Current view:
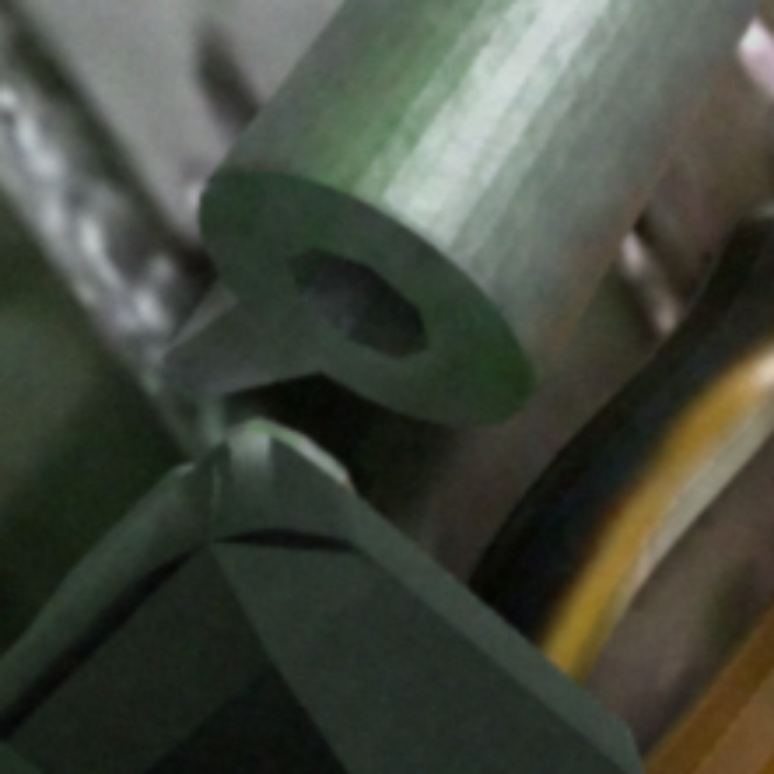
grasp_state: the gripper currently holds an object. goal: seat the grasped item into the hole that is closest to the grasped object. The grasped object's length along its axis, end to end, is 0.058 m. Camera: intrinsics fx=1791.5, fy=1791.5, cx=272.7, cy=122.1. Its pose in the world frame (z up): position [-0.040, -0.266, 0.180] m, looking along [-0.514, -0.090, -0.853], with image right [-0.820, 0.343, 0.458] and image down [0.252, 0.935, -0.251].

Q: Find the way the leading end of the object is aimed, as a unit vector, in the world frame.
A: [-0.85, -0.53, 0.02]
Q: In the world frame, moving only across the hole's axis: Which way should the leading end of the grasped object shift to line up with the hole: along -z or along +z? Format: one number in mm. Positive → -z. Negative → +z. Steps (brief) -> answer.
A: Move right ≈ -3.1 mm, along [-0.49, 0.81, 0.33]
Move to the far side ≈ 4.4 mm, along [-0.17, 0.28, -0.94]
z: -3.1 × 0.33 + 4.4 × -0.94 = -5.2 mm
So: 5.2
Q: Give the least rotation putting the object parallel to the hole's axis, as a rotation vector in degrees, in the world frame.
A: [1, -1, -1]
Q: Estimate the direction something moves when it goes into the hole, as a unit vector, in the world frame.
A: [-0.86, -0.52, 0.00]
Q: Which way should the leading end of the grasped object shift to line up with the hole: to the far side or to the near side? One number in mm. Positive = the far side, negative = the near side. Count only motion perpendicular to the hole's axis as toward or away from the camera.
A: 4.4
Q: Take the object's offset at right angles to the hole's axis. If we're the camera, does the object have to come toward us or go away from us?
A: away from us
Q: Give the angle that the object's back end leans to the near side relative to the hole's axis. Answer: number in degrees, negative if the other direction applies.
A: -1
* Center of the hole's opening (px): (357, 304)
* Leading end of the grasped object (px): (299, 459)
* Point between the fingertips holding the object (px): (207, 584)
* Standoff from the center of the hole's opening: 16.9 mm
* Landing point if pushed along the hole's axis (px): (399, 305)
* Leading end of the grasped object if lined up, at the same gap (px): (257, 453)
